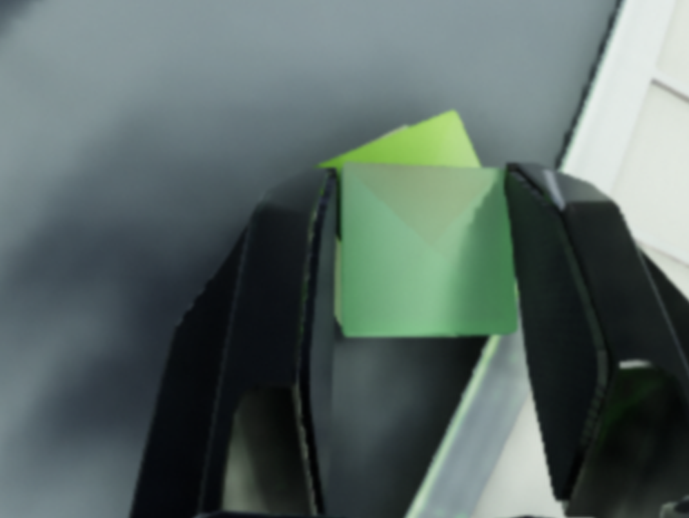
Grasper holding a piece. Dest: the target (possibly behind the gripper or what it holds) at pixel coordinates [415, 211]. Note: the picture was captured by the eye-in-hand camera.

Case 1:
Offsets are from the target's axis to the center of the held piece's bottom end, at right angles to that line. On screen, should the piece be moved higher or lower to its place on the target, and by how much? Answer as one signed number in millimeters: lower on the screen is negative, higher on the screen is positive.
+7 mm
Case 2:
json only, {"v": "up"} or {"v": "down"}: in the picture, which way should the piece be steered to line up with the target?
{"v": "up"}
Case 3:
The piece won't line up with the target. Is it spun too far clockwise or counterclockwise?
It's spun 23.2° too far clockwise.
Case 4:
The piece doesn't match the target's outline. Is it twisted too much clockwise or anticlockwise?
clockwise
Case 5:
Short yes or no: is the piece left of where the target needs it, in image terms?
No
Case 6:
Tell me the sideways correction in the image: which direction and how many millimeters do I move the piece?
Left, 1 mm
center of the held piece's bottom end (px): (425, 251)
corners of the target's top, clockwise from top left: (307, 167), (455, 107), (520, 253), (372, 320)
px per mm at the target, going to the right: 6.1
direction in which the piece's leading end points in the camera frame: [-0.20, 0.36, 0.91]
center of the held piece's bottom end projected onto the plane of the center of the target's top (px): (421, 253)
